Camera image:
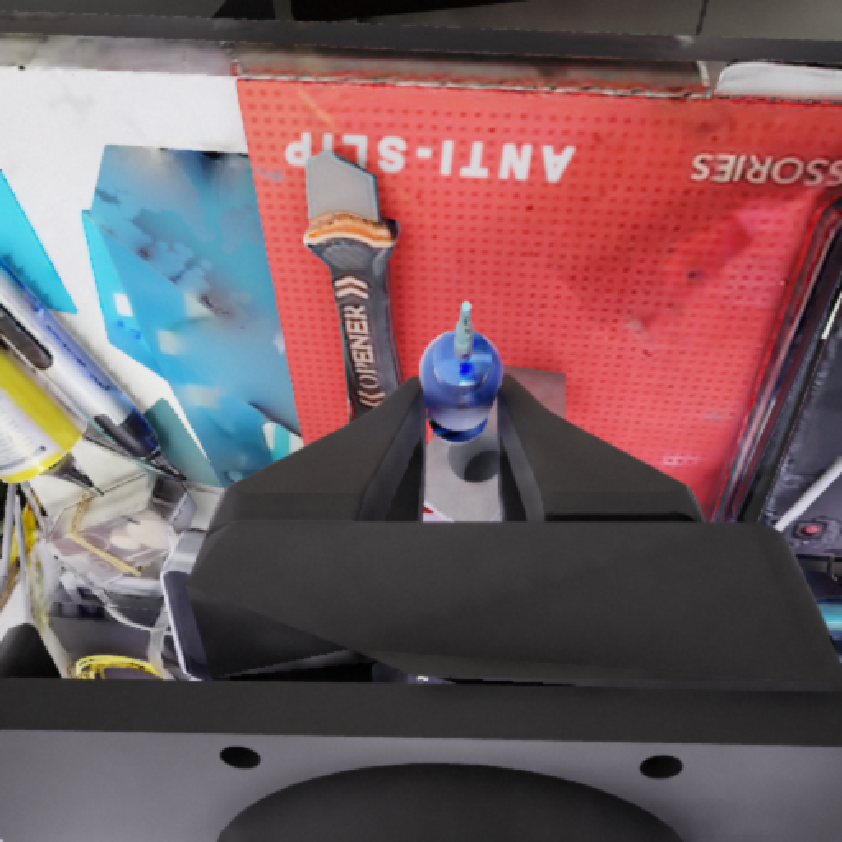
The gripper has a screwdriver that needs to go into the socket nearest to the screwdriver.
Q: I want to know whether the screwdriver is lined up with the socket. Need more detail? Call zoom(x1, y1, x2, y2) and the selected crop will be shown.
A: zoom(340, 270, 640, 570)
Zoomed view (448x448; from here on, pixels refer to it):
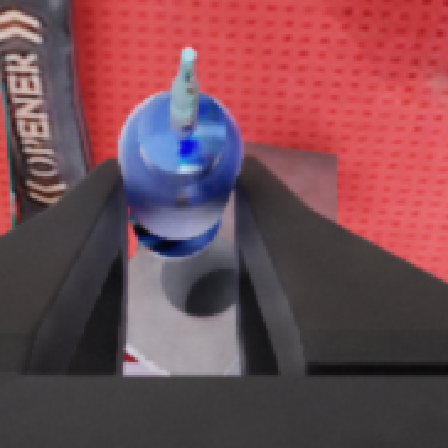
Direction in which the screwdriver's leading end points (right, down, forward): [0.04, 0.11, 0.99]
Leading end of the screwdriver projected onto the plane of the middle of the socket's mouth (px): (194, 248)
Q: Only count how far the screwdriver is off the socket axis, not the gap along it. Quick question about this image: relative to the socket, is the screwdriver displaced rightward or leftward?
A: It's displaced leftward.
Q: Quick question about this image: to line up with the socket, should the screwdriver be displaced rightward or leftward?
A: It should be displaced rightward.
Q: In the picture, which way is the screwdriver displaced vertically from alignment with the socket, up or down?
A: Up
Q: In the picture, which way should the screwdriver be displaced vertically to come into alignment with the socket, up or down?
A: Down
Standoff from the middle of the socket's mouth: 0.0185 m
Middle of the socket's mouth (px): (203, 275)
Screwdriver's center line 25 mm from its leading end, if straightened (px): (142, 164)
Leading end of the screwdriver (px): (175, 216)
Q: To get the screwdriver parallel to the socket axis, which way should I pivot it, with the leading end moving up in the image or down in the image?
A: Down
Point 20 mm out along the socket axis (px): (182, 242)
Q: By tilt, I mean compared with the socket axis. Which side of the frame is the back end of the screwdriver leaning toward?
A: Right
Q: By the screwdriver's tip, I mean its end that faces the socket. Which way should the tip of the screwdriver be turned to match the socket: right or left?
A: Right
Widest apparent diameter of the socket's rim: 88 px
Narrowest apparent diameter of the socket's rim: 81 px
